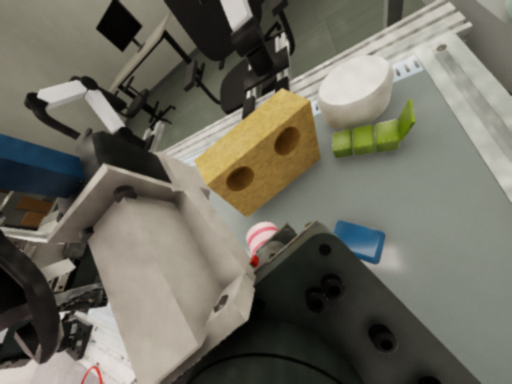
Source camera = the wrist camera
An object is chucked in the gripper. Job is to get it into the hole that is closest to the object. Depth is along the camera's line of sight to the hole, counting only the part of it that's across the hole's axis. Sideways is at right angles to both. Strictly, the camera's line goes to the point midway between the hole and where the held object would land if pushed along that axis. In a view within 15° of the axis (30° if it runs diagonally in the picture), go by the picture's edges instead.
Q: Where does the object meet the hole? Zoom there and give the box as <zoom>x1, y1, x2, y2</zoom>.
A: <zoom>180, 130, 290, 240</zoom>
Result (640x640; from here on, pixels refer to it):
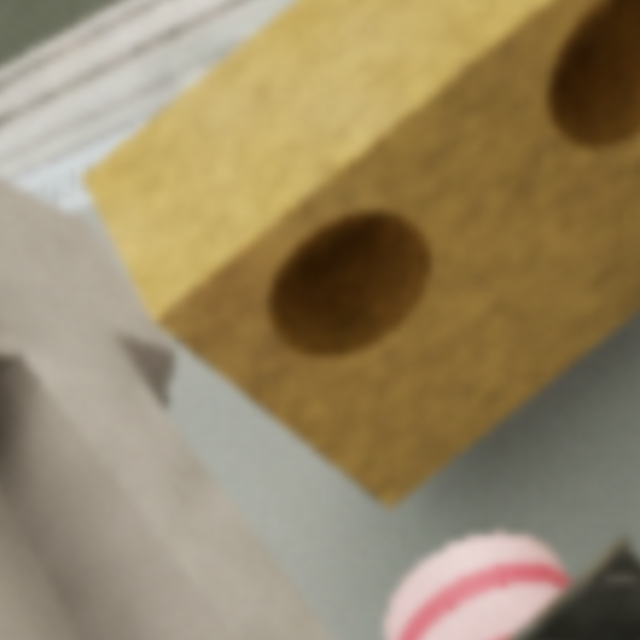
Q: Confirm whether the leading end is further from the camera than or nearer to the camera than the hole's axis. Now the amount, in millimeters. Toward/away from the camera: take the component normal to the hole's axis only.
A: Further, 2.8 mm
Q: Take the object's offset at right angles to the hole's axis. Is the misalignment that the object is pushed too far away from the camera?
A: Yes
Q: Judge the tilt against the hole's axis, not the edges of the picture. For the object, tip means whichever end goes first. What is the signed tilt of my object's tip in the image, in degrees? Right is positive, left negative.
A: 5°
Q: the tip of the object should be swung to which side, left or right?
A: left
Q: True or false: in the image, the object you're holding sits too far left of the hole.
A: True
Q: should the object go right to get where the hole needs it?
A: yes
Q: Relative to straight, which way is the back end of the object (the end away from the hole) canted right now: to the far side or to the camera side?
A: Camera side
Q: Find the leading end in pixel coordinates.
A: [472, 599]
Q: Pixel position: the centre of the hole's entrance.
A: [352, 287]
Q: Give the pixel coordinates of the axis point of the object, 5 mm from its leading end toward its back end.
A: [482, 620]
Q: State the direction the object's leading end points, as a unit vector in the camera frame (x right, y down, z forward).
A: [-0.31, -0.52, 0.79]
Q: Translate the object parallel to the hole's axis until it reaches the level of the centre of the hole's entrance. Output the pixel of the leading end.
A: [301, 333]
